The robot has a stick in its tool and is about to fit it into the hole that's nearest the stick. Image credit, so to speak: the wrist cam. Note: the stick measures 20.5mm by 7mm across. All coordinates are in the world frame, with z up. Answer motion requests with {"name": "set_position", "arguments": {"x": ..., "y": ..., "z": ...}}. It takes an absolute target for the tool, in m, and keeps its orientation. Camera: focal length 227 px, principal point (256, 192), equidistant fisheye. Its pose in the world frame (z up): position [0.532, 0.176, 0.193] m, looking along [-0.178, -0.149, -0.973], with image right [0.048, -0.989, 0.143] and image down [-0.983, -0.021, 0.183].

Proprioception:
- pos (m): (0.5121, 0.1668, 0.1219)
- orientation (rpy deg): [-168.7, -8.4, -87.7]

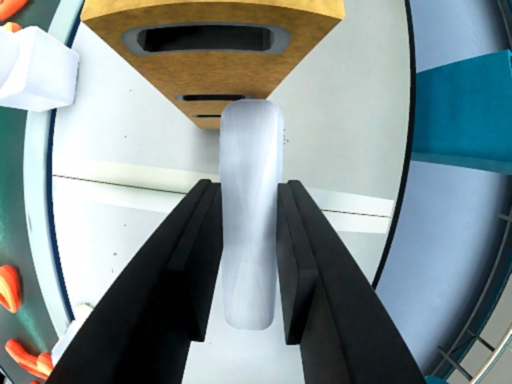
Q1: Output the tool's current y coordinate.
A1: 0.1668 m
